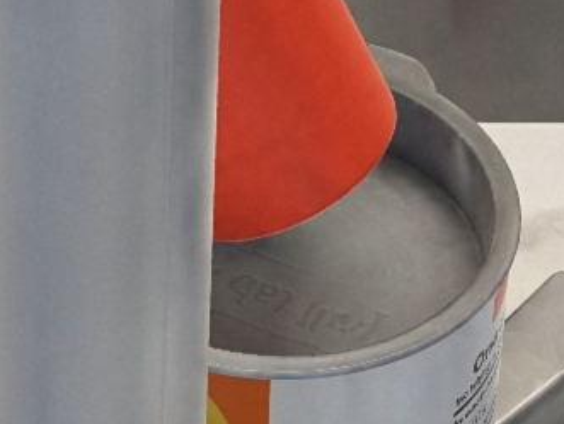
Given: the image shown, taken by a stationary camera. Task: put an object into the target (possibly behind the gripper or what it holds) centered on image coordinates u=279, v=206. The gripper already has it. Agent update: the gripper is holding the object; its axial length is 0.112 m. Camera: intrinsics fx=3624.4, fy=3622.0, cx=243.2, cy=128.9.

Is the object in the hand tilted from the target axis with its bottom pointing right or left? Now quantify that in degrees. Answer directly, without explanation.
right, 25°

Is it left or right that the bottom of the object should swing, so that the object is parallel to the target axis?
left

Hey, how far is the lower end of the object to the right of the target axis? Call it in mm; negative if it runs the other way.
0.4

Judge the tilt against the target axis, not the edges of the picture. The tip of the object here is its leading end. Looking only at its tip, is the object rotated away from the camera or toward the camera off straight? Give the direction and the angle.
Toward the camera, 5°

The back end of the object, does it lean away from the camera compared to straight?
Yes
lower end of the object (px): [283, 162]
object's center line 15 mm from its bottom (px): [237, 77]
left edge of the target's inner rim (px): [64, 201]
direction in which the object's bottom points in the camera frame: [0.42, 0.75, 0.51]
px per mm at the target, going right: 7.3
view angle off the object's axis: 59°
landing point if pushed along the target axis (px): [282, 209]
